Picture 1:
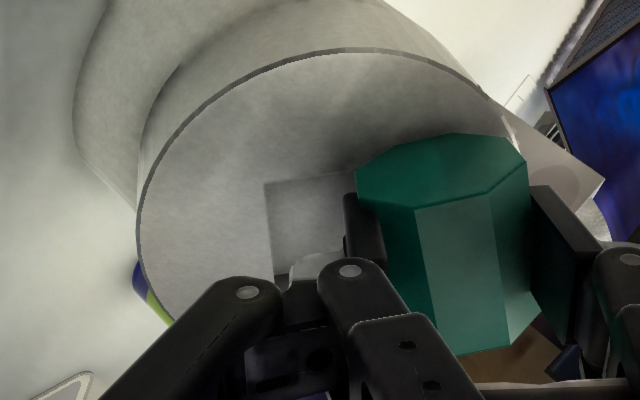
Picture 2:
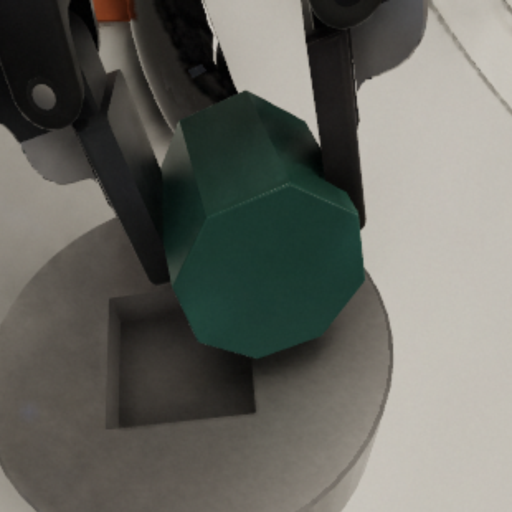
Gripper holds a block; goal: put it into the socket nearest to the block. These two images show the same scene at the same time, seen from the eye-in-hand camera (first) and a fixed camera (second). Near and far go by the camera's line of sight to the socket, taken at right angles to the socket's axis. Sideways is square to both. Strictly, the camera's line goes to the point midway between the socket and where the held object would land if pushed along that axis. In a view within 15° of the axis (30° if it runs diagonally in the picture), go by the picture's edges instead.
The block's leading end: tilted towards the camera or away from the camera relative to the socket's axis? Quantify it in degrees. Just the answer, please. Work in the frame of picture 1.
away, 13 degrees
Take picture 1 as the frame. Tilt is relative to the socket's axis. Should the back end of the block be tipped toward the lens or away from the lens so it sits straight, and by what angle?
Away from the lens, 13°
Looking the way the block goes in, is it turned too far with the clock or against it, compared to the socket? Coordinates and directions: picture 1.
Against it
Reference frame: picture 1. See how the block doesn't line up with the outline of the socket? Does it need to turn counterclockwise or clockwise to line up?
clockwise
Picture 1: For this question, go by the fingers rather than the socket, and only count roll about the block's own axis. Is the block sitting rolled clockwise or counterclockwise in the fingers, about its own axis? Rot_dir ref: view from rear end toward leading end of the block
counterclockwise
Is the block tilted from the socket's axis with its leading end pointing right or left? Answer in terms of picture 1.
right
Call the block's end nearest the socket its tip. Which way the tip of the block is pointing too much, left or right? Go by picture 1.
It points too much to the right.
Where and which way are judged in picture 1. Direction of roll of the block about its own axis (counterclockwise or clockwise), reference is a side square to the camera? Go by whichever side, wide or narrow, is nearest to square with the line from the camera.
clockwise
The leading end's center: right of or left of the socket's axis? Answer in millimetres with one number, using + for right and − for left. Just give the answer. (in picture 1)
27
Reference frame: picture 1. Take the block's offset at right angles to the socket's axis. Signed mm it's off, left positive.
-27 mm
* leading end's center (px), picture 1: (435, 207)
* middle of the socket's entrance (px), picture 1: (338, 234)
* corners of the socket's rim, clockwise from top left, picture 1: (262, 182), (406, 161), (403, 278), (276, 299)
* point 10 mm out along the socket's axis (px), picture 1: (346, 256)
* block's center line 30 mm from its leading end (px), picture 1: (457, 262)
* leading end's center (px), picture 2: (270, 294)
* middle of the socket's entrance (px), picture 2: (177, 351)
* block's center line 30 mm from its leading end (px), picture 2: (238, 184)
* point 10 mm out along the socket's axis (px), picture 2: (169, 328)
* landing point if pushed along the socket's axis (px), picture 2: (271, 310)
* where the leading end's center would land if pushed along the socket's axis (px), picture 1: (427, 193)
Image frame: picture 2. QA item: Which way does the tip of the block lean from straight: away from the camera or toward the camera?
The tip leans 12° toward the camera.
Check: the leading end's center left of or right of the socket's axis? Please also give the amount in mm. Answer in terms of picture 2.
right, 27 mm
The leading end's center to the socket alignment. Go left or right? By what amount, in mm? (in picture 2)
left, 27 mm
